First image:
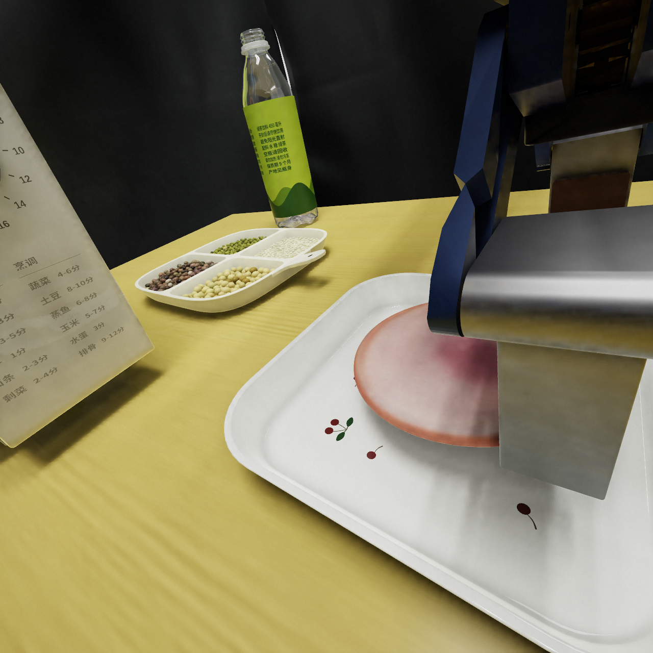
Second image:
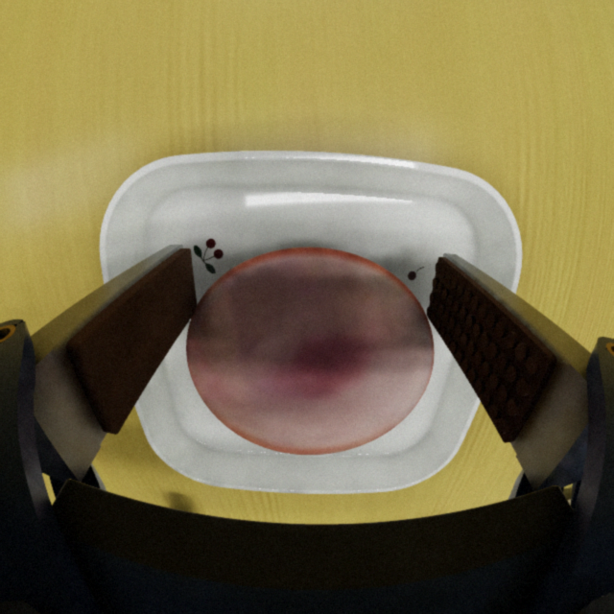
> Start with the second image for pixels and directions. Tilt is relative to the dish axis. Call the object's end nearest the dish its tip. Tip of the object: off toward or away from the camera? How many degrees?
Toward, 3°
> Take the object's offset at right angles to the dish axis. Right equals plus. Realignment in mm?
-0.7 mm
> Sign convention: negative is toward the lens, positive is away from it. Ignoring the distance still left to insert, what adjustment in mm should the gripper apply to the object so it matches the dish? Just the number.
5.9
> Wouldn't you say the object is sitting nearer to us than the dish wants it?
Yes
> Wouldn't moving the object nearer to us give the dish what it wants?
No
